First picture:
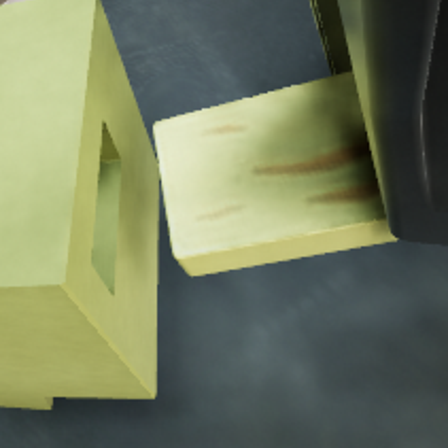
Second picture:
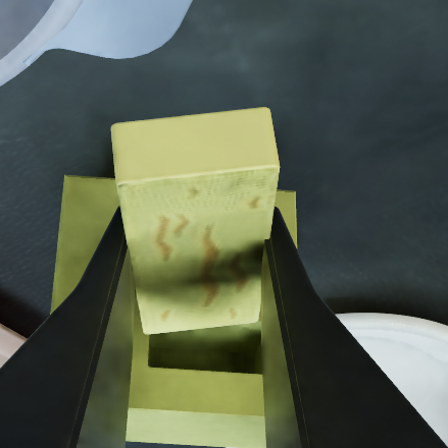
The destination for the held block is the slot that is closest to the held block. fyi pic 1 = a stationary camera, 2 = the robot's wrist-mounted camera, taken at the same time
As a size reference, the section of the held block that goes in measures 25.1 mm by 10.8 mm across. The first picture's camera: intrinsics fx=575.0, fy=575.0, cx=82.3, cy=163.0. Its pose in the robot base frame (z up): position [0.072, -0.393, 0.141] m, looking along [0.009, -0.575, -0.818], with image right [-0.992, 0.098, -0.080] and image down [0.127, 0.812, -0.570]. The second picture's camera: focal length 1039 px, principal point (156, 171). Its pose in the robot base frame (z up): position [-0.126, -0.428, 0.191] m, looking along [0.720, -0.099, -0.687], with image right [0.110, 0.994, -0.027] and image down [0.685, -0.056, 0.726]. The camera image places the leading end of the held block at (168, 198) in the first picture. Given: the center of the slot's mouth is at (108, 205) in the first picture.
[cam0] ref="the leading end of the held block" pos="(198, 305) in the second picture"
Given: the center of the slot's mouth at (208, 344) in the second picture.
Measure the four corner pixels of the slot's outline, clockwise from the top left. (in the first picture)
(103, 118), (121, 160), (113, 297), (91, 263)

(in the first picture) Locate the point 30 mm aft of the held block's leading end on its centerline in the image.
(355, 157)

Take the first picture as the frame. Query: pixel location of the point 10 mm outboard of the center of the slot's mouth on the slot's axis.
(168, 200)

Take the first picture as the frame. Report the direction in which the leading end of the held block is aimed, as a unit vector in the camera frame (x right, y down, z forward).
[-0.93, 0.23, 0.29]

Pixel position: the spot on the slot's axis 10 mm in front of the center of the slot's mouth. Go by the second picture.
(214, 327)

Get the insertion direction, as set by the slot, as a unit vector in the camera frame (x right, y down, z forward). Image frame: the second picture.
[-0.07, 0.51, 0.86]

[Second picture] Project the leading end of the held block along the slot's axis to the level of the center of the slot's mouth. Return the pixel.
(194, 321)

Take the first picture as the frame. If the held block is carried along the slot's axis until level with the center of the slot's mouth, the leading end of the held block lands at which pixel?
(117, 203)

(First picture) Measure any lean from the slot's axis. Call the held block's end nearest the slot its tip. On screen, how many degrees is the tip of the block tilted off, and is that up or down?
7°, down

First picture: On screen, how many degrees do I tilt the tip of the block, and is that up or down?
7°, up

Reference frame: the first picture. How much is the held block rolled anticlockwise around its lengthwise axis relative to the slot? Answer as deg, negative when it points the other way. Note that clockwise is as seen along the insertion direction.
8

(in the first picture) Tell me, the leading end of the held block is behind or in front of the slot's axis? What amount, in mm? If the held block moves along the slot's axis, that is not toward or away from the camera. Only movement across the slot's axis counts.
behind, 6.2 mm

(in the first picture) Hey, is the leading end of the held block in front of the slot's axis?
no

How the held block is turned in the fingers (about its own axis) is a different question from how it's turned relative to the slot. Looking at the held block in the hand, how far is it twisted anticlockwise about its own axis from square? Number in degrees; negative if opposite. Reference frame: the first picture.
8

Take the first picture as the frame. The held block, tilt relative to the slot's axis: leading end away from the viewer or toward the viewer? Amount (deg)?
0°

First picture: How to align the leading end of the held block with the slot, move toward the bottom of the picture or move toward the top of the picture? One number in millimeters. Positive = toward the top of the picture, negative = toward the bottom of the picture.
-0.2

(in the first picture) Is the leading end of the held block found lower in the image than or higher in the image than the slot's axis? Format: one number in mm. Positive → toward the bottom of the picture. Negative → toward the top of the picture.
-0.2

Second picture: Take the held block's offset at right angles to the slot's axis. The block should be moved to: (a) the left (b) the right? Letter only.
b

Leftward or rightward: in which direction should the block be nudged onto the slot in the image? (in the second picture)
Rightward
